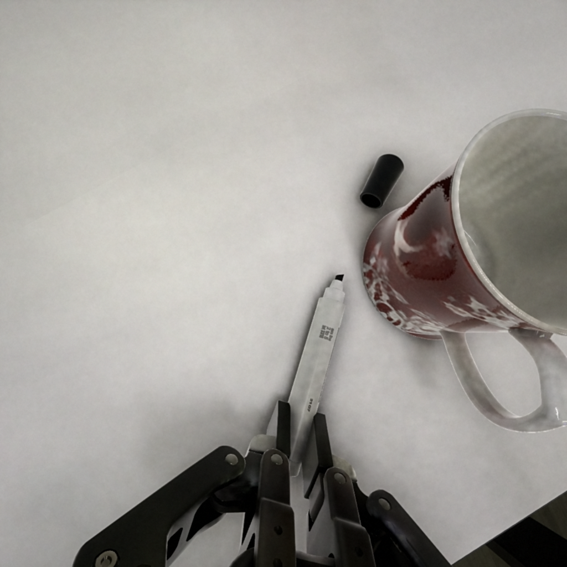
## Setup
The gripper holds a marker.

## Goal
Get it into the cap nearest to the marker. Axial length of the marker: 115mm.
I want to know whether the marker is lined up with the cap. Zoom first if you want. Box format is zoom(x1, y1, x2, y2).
zoom(280, 140, 480, 340)
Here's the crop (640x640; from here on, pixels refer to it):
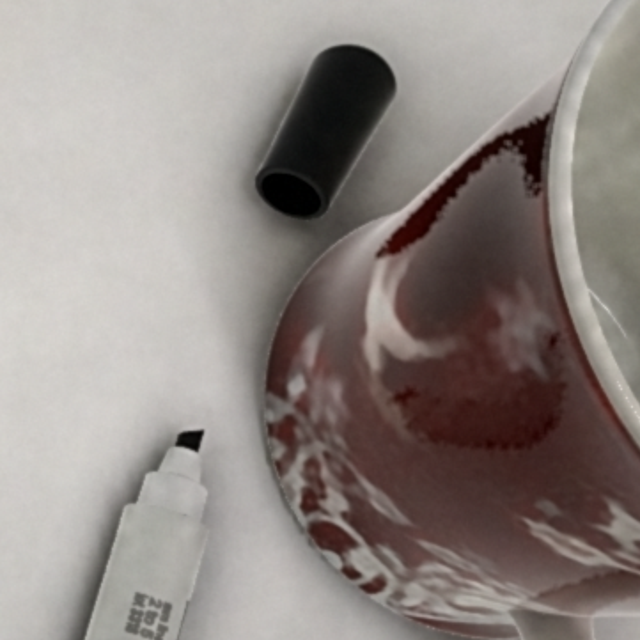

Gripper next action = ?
Tilt the marker's tail end 12° left, pivoting on its leading end. Move the marker 6.0 mm left. Then push it straight in.
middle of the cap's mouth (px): (290, 194)
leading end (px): (195, 427)
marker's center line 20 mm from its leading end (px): (168, 522)
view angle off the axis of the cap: 57°
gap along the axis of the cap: 54.7 mm
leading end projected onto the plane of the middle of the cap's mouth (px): (314, 210)
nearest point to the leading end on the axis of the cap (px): (169, 411)
